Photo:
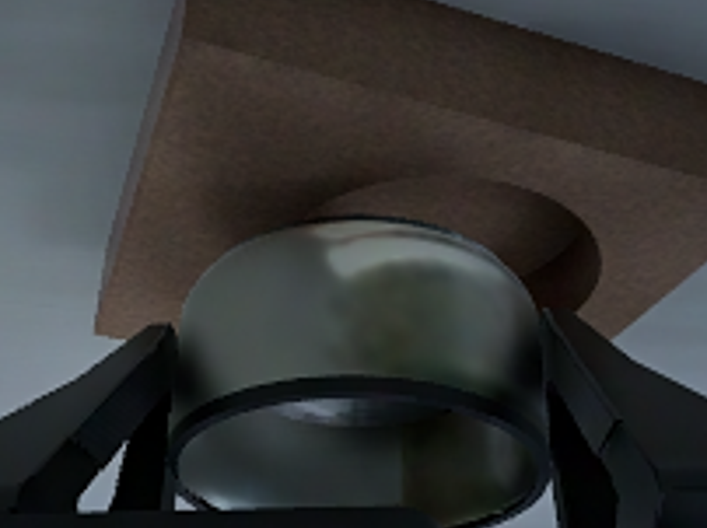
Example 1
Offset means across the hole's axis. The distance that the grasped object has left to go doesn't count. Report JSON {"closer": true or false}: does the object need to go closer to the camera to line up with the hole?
{"closer": false}
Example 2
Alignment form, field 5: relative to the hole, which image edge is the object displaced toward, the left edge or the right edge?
Left edge
